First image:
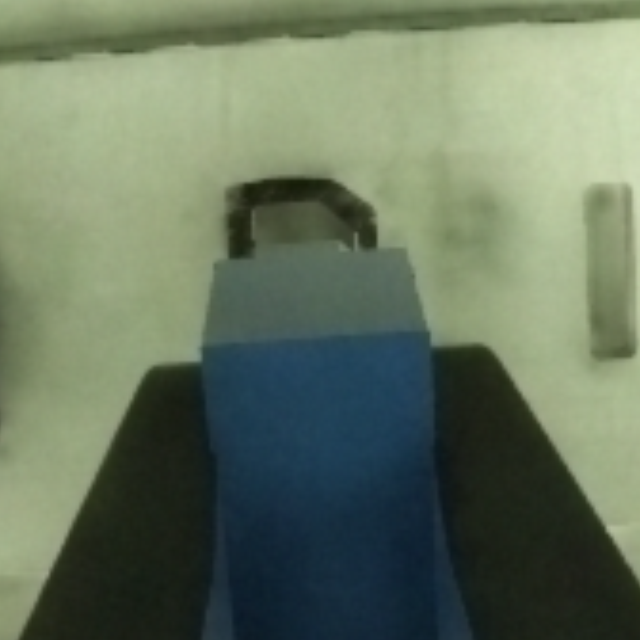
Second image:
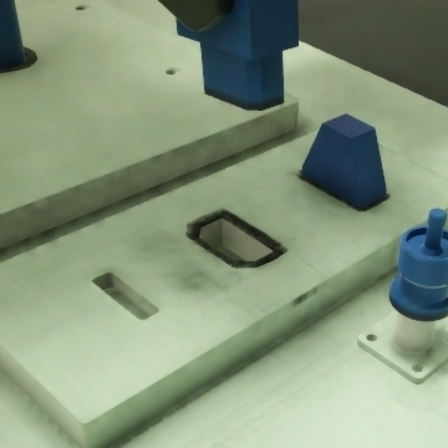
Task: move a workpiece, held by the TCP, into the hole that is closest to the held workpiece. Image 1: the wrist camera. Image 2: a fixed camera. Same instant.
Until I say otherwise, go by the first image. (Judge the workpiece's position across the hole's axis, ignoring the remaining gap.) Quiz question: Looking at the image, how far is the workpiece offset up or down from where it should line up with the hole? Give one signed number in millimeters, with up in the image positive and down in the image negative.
+3 mm
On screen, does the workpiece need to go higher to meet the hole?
No
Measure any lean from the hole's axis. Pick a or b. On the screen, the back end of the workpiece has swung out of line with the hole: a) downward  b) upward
a
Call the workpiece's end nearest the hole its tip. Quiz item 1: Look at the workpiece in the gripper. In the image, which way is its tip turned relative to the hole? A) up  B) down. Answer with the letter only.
A
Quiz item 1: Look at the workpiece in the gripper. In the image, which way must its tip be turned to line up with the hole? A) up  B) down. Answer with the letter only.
B
